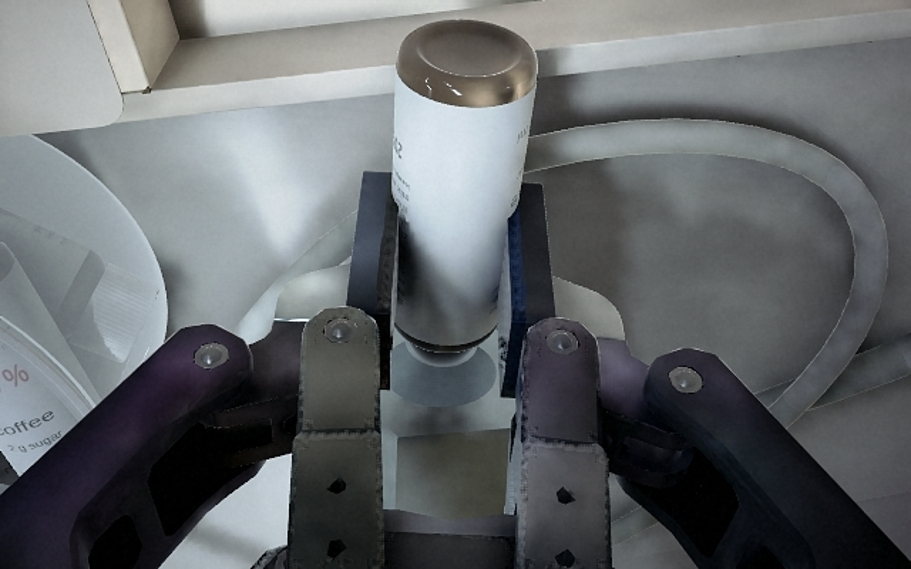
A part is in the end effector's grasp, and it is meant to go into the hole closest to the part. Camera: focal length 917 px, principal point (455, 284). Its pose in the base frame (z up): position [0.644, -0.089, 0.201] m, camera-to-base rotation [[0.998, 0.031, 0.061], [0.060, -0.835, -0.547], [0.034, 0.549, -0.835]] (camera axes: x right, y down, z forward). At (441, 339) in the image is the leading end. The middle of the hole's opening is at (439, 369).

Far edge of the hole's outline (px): (441, 335)
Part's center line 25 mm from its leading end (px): (449, 253)
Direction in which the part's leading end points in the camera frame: [-0.07, 0.73, 0.68]
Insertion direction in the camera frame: [-0.06, 0.84, 0.55]
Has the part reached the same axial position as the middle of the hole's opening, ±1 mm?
No
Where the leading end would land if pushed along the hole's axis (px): (439, 373)
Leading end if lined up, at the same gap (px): (441, 335)
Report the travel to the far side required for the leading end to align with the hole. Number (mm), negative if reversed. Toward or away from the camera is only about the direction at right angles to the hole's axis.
2
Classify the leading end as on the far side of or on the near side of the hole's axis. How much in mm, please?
2 mm to the near side
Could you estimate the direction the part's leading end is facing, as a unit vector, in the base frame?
[-0.01, -0.99, -0.17]
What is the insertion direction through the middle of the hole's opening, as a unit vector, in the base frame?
[0.00, -1.00, 0.00]
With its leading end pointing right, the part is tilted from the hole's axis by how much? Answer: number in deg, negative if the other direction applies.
-1
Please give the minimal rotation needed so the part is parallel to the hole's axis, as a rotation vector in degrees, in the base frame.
[-10, 0, 1]
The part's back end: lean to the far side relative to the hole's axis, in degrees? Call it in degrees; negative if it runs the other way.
-10
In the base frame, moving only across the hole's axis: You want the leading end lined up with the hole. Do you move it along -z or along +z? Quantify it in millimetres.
2 mm -z
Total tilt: 10 deg
